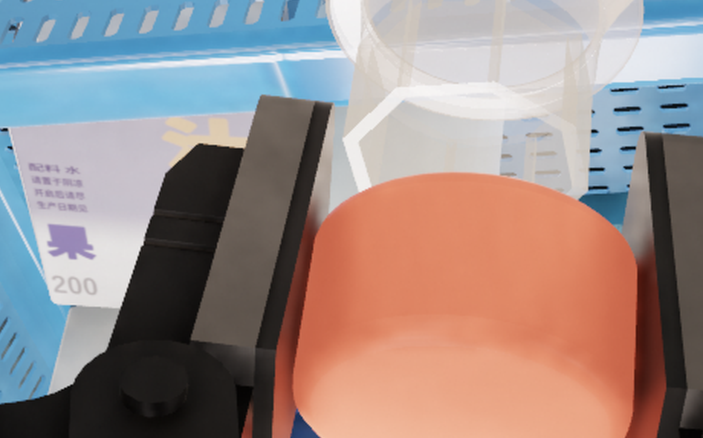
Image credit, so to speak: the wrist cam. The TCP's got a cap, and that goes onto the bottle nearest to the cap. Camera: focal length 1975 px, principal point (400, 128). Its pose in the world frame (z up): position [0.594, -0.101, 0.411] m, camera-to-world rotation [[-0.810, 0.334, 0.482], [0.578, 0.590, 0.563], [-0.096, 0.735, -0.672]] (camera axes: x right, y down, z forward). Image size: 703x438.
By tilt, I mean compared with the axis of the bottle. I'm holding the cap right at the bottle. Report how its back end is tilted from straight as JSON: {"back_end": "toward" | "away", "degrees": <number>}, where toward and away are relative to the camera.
{"back_end": "away", "degrees": 7}
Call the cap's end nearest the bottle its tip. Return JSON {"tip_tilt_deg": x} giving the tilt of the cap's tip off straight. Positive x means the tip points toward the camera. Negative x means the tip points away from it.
{"tip_tilt_deg": 7}
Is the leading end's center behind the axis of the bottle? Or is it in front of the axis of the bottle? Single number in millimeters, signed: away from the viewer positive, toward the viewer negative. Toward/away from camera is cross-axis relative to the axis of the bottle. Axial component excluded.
-3.2
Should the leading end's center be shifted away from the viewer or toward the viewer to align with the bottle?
Away
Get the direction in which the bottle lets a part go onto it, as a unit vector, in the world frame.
[0.00, 0.00, -1.00]
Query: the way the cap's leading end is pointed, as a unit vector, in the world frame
[-0.08, -0.09, -0.99]
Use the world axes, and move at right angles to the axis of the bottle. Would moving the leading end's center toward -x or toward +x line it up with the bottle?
+x
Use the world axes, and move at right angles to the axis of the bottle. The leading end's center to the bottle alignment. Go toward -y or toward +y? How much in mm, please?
+y, 1.5 mm
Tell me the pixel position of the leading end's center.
(475, 255)
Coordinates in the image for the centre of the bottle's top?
(465, 166)
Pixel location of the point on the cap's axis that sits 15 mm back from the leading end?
(461, 402)
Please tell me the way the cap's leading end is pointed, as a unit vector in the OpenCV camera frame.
[0.10, -0.81, 0.58]
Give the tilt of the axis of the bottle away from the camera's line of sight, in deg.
49 deg
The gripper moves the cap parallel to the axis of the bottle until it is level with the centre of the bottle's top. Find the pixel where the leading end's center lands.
(485, 145)
